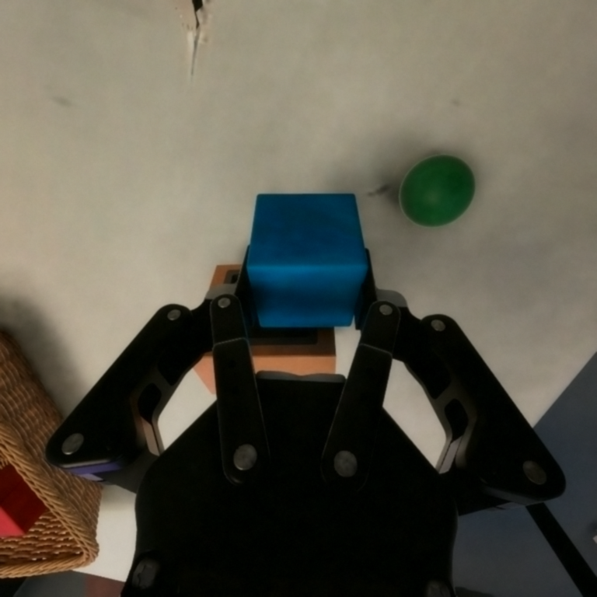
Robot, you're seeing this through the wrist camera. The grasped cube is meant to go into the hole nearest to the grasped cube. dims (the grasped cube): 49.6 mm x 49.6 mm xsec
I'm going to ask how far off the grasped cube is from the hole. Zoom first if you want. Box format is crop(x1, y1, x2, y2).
crop(180, 160, 450, 430)
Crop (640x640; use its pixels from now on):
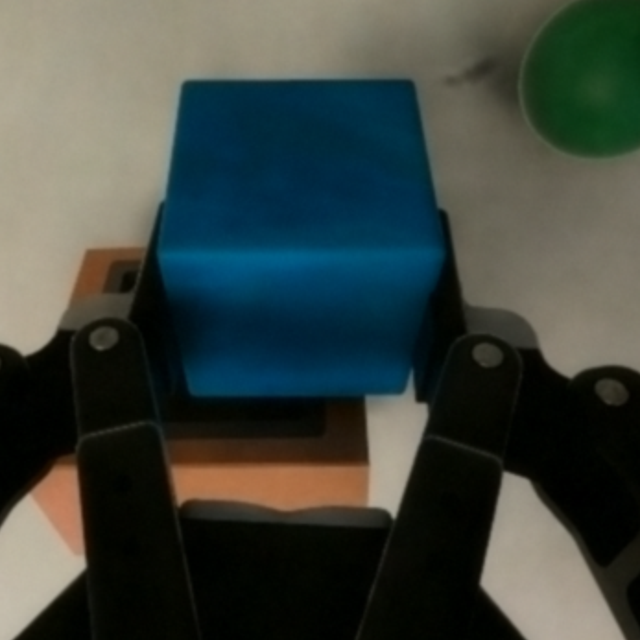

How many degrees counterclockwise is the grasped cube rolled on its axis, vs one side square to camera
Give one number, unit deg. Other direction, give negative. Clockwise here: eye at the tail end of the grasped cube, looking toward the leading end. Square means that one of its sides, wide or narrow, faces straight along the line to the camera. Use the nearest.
+2

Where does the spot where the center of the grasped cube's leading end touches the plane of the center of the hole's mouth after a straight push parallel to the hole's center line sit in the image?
[297, 335]

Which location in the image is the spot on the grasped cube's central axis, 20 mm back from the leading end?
[297, 258]

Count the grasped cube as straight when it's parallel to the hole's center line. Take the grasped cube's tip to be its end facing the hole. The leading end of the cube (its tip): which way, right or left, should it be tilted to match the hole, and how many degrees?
Right, 3°

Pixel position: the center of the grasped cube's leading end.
[295, 311]

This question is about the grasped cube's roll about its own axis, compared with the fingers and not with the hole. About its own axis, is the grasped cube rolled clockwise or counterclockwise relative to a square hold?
counterclockwise

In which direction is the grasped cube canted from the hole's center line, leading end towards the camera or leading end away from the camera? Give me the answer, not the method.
away

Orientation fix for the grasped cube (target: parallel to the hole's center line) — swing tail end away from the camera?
yes

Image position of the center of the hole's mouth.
[204, 337]

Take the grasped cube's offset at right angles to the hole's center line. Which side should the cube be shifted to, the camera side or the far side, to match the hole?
The far side, 4.4 mm.

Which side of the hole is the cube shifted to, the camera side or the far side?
The camera side, 4.4 mm.

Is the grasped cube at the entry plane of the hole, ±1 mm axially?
no

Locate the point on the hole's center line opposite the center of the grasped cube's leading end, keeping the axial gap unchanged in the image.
[198, 314]

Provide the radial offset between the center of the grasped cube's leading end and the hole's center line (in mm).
24.6
